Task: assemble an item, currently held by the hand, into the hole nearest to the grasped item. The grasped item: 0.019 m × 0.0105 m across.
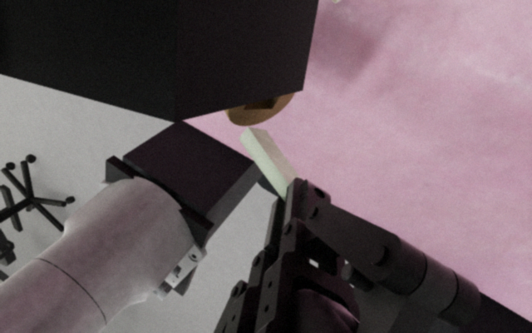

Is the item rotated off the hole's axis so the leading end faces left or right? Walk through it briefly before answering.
Leading end at (252, 134)
30 mm back along its center line: (280, 170)
If it were straight, that would be at (275, 173)
The difference has a component of 5.9 px right
At about 1.72 px/mm, that's 5.9 / 1.72 = 3.4 mm
Its back end leans asin(3.4 / 30) = 7° that way, so its leading end points left
Answer: left
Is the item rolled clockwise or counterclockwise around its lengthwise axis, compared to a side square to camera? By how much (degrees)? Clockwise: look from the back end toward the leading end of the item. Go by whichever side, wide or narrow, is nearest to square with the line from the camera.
counterclockwise, 24 degrees
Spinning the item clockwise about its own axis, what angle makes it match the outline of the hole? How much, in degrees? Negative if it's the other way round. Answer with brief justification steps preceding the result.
Across its leading end, its midline runs from (247, 139) to (257, 128)
Matched to the hole, that would run from (249, 139) to (255, 128)
So it's rolled about 18° clockwise
Answer: -18
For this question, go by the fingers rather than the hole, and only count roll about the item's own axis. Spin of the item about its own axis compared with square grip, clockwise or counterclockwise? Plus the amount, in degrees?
clockwise, 8 degrees
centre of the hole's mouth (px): (263, 100)
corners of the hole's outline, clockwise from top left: (253, 91), (283, 91), (272, 108), (243, 109)
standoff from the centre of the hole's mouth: 15.7 mm
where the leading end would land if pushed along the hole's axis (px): (241, 115)
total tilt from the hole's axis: 7 degrees
